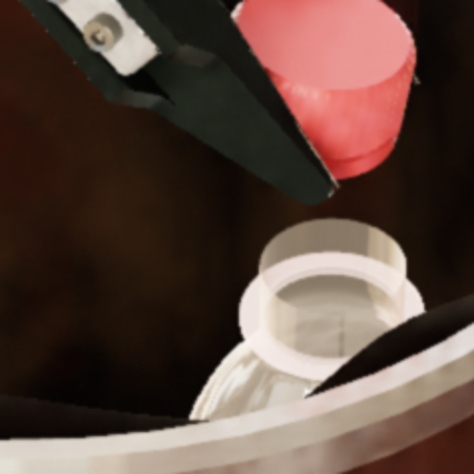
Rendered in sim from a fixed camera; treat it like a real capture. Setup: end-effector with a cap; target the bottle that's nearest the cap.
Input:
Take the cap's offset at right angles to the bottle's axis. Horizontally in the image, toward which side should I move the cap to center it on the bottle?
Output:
The right.
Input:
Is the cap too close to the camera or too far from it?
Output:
Too close
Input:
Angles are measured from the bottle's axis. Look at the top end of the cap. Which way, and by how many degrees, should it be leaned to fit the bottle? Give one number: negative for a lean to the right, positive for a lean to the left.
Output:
+9°
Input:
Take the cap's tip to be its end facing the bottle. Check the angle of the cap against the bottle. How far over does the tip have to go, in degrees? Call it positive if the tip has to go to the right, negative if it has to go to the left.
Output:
+9°
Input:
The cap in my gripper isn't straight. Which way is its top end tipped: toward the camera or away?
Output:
Toward the camera.
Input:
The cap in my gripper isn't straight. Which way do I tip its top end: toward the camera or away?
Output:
Away from the camera.
